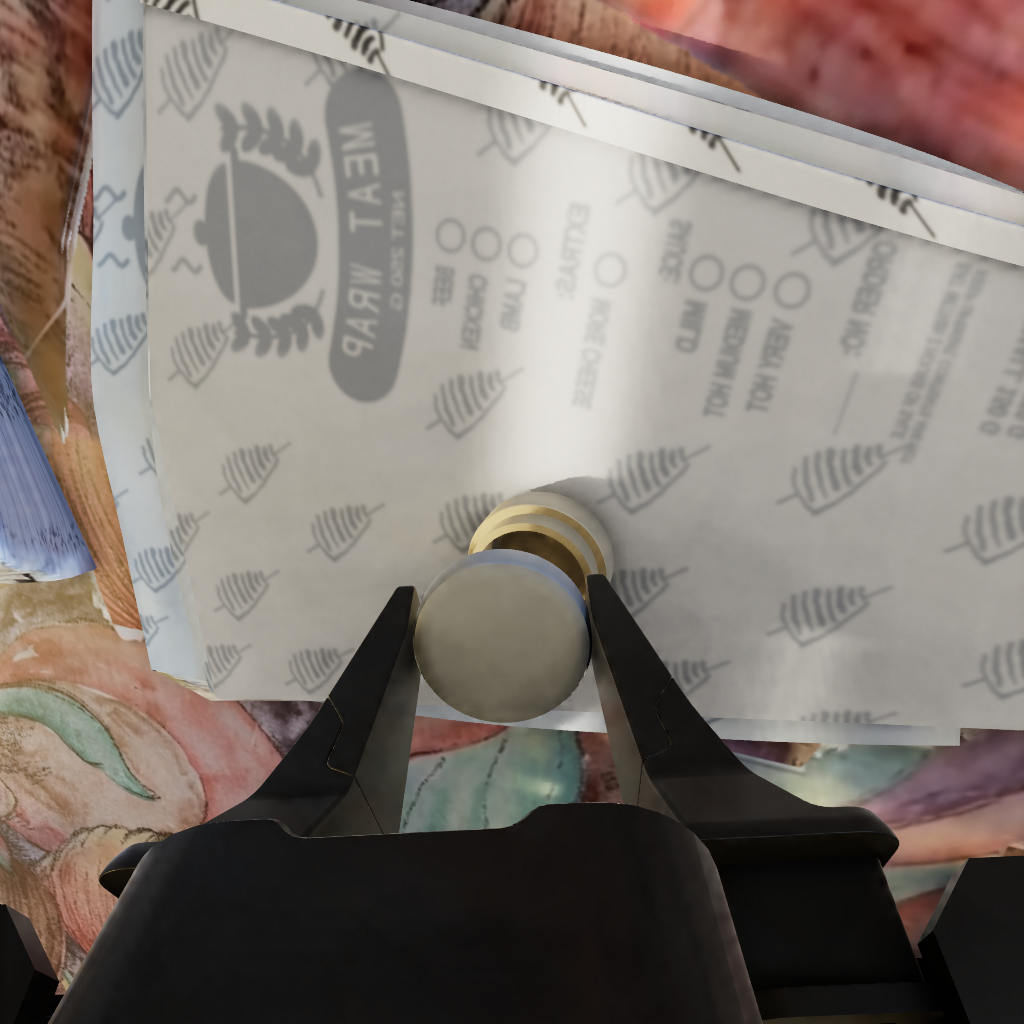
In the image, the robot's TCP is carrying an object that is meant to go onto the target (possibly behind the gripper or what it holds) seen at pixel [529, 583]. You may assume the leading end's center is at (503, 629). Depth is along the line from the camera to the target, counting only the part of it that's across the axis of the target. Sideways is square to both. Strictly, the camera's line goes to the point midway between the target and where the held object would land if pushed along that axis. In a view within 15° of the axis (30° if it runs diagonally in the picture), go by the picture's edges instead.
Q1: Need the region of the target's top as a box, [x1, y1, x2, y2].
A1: [467, 523, 593, 641]
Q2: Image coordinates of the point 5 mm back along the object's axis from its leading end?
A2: (502, 639)
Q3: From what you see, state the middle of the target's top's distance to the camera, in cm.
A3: 18.5 cm
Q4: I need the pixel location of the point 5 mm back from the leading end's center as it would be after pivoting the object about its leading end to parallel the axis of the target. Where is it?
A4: (497, 640)
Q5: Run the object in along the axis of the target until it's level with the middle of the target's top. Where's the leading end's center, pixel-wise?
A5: (530, 582)
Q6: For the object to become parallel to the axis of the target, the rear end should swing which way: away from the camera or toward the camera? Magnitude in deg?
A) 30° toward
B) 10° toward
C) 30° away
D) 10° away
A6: D
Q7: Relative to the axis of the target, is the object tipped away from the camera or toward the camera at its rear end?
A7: toward
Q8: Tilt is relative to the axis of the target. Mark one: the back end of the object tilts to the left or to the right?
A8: right
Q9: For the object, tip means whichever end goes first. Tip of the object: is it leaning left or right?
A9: Left.
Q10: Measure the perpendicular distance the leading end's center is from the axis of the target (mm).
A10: 0.5 mm
